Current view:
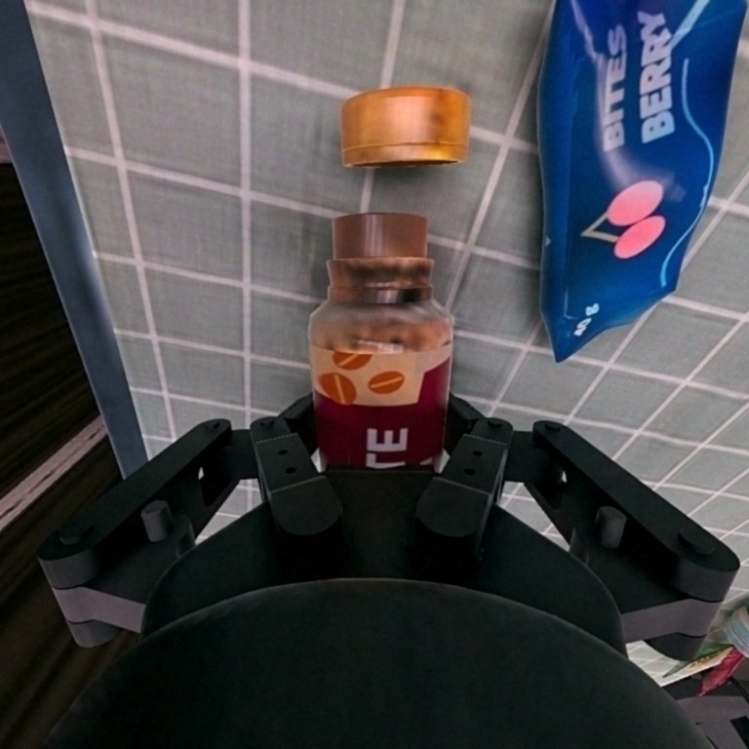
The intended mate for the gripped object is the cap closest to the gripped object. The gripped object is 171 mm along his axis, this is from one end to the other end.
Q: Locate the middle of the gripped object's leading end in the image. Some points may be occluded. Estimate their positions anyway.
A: (379, 220)
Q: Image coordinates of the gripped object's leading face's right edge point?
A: (427, 219)
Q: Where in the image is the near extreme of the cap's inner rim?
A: (406, 160)
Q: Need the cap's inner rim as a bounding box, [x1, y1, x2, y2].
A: [351, 160, 459, 167]
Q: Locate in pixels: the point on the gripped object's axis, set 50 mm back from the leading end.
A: (380, 360)
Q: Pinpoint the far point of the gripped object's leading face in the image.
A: (381, 226)
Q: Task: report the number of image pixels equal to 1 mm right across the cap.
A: 3.2
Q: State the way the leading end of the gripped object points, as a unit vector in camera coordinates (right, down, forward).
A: [-0.01, -0.95, -0.33]
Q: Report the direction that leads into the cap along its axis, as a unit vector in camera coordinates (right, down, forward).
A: [-0.03, -0.85, -0.53]
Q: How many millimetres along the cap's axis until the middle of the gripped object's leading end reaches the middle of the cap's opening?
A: 16 mm
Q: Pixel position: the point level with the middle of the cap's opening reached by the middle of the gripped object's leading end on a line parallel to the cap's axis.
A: (379, 165)
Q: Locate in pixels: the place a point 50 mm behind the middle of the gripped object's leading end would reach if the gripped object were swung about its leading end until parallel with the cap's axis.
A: (381, 349)
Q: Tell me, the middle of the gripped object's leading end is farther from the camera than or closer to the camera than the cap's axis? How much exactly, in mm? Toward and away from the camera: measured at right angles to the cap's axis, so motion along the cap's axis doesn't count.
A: Unclear from this view: somewhere between 8 mm closer and 12 mm farther. A closer look or another angle would help.
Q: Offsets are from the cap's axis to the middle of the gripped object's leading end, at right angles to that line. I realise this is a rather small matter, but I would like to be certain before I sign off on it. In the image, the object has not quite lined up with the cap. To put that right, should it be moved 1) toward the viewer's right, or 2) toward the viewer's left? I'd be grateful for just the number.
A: 1
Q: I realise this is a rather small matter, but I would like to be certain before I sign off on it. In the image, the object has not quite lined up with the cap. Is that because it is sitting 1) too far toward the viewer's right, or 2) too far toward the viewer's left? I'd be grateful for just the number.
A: 2
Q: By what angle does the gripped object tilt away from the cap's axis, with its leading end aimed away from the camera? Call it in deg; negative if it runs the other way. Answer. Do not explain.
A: 13
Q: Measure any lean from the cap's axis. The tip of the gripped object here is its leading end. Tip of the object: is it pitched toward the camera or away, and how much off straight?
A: Away, 13°
